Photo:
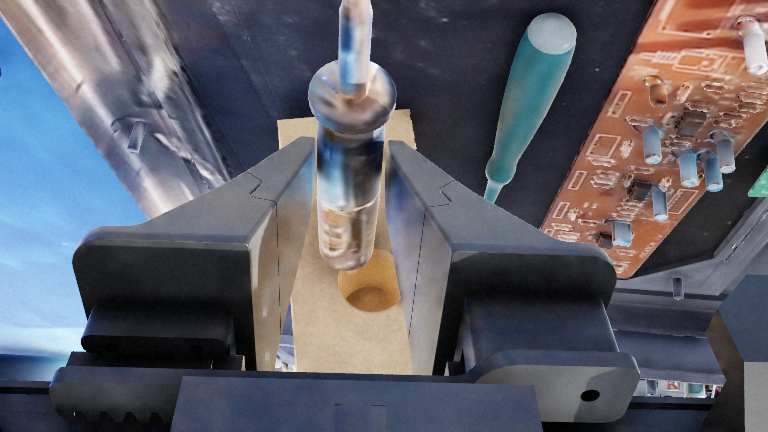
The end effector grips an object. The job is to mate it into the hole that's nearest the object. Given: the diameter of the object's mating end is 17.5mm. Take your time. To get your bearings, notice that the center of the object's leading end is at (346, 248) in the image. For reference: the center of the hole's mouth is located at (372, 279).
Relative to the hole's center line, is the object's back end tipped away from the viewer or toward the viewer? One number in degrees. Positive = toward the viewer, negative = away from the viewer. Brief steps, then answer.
Leading end at (346, 248)
50 mm back along its center line: (349, 164)
If it were straight, that would be at (343, 165)
The difference has a component of 1.3 px away from the viewer
At about 3.3 px/mm, that's 1.3 / 3.3 = 0.4 mm
Its back end leans asin(0.4 / 50) = 0° that way
=> 0
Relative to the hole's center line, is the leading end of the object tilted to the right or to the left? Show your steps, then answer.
Leading end at (346, 248)
50 mm back along its center line: (349, 164)
If it were straight, that would be at (343, 165)
The difference has a component of 6.0 px to the right
At about 3.86 px/mm, that's 6.0 / 3.86 = 1.6 mm
Its back end leans asin(1.6 / 50) = 2° that way, so its leading end points to the left
=> Left
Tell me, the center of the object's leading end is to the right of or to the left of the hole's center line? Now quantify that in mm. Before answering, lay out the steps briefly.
Leading end at (346, 248), hole at (372, 279)
Gap along the axis ≈ 1.6 mm
Pushed straight in, it lands at (346, 250)
Its miss has a component of 26.1 px to the left
Scale that way ≈ 3.16 px/mm
Offset = 26.1 / 3.16 = 8.3 mm
=> Left, 8.3 mm
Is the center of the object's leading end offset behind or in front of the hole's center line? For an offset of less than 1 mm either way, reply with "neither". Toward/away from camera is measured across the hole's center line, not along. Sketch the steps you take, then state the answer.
Leading end at (346, 248), hole at (372, 279)
Gap along the axis ≈ 1.6 mm
Pushed straight in, it lands at (346, 250)
Its miss has a component of 29.4 px away from the viewer
Scale that way ≈ 2.89 px/mm
Offset = 29.4 / 2.89 = 10.2 mm
=> Behind
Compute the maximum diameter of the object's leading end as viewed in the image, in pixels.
54 px
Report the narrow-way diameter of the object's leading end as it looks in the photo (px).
48 px
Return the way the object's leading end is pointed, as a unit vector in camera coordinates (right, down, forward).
[-0.06, 0.47, 0.88]
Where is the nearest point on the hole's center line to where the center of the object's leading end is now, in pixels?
(372, 277)
